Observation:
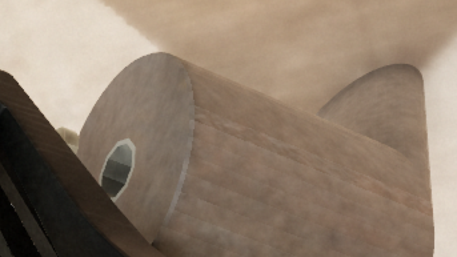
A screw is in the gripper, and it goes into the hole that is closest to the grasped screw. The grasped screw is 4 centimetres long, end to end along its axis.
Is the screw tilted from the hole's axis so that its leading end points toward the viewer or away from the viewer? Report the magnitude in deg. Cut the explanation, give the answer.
0°
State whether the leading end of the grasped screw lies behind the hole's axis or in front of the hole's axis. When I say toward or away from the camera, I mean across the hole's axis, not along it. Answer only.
In front
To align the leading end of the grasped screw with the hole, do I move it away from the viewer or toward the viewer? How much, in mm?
5.7 mm away
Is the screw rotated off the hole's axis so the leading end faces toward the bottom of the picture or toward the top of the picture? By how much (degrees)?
2° up
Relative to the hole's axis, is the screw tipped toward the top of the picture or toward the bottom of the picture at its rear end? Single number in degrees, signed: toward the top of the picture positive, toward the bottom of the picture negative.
-2
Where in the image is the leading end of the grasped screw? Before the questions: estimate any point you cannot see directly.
(70, 151)
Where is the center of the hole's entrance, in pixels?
(116, 171)
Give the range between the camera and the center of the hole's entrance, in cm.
16.9 cm
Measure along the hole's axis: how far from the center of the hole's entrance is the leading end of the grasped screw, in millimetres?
11.5 mm
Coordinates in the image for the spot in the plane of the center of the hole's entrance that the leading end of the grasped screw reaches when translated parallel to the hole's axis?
(131, 174)
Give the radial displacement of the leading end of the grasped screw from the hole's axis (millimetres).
5.7
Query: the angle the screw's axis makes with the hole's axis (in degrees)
2
